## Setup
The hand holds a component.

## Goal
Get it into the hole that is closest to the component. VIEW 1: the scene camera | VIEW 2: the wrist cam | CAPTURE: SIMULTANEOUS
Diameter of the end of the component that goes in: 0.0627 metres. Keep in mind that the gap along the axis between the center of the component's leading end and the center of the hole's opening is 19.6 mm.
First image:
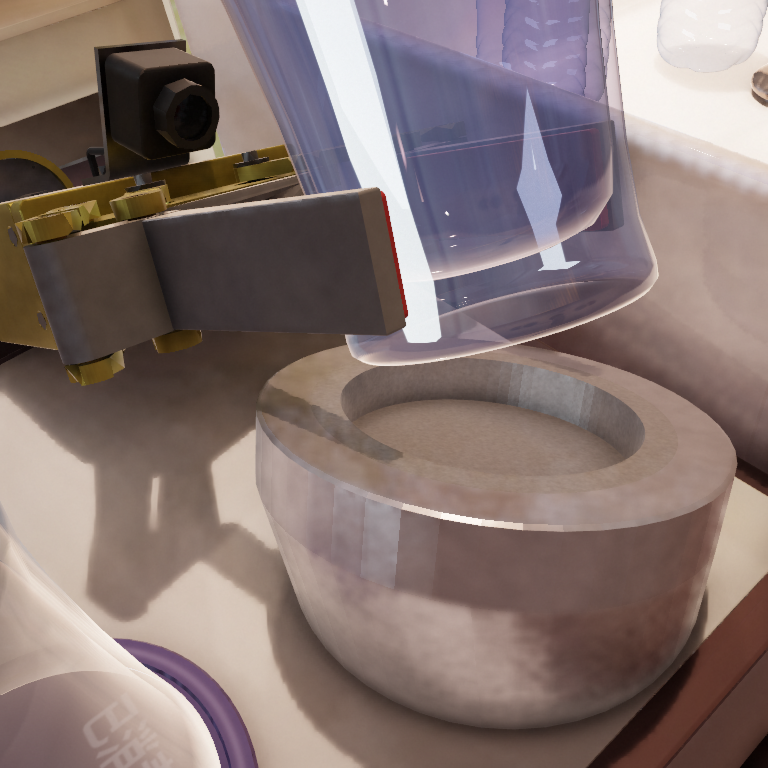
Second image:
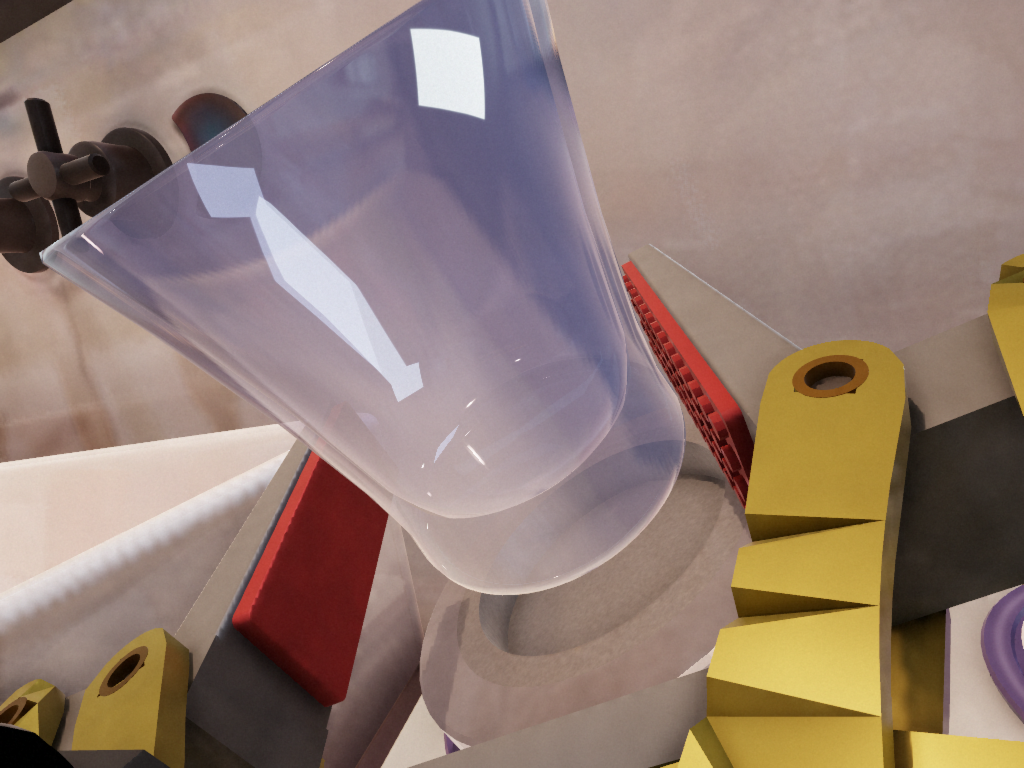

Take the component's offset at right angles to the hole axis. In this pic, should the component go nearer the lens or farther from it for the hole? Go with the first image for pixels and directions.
Farther
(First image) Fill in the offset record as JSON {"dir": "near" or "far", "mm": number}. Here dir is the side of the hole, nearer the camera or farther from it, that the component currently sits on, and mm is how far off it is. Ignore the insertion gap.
{"dir": "near", "mm": 1}
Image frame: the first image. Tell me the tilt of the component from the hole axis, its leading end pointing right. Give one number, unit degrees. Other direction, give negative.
21
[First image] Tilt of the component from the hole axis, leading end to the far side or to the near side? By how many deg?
Near side, 4°
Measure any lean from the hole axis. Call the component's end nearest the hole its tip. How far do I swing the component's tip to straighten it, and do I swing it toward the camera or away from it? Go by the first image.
4°, away from the camera
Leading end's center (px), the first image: (501, 318)
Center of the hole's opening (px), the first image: (490, 406)
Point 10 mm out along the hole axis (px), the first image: (495, 362)
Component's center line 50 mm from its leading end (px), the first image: (437, 67)
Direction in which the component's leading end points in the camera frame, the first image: [0.28, 0.94, 0.21]
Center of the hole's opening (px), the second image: (592, 532)
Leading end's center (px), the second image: (544, 464)
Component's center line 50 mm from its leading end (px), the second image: (420, 282)
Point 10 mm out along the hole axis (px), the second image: (567, 499)
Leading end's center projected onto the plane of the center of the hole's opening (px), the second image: (594, 530)
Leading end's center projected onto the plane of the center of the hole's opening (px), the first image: (490, 407)
